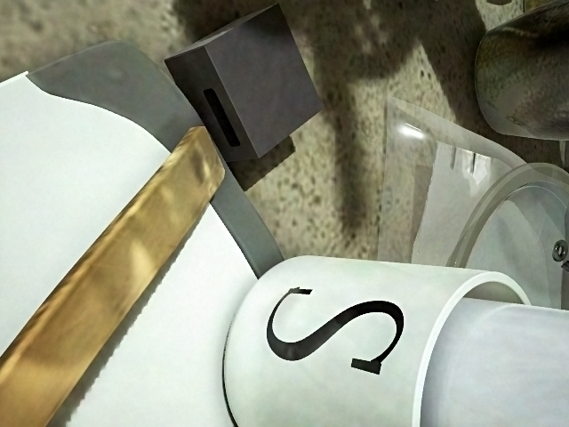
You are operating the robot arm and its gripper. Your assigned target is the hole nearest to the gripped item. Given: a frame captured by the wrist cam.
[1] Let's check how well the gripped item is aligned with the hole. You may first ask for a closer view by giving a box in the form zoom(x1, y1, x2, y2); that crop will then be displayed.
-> zoom(0, 40, 300, 340)
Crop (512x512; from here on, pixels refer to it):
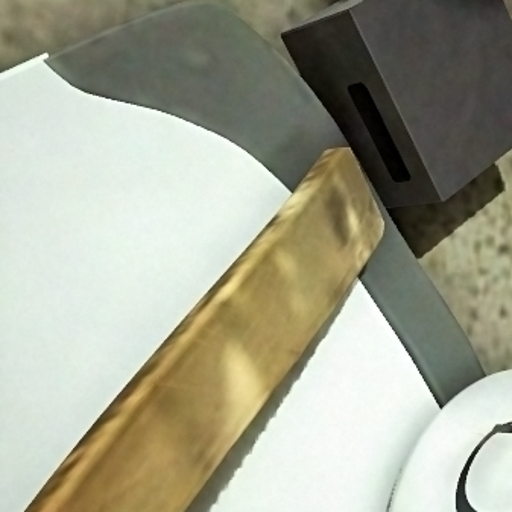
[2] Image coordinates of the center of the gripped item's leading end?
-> (359, 187)
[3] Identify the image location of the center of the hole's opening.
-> (379, 133)
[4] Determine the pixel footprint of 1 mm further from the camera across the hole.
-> 2.4
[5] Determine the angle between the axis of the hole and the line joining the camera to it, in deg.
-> 55
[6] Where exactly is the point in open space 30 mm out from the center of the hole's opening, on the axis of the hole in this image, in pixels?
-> (289, 195)
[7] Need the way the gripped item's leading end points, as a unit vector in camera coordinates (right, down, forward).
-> [0.24, -0.54, 0.81]
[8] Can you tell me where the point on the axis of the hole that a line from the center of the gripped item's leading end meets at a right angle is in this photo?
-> (346, 156)
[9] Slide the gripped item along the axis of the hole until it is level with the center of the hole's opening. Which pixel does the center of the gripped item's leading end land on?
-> (391, 164)
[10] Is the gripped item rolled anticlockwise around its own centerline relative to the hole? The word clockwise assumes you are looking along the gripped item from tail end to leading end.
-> no
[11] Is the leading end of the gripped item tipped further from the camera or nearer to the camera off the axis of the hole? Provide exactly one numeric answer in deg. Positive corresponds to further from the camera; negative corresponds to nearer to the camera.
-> +24
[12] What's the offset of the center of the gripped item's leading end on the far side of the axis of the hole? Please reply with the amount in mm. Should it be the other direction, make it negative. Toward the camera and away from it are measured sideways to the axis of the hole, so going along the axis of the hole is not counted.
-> +3.3
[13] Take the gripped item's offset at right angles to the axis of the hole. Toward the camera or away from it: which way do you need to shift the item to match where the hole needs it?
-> Toward
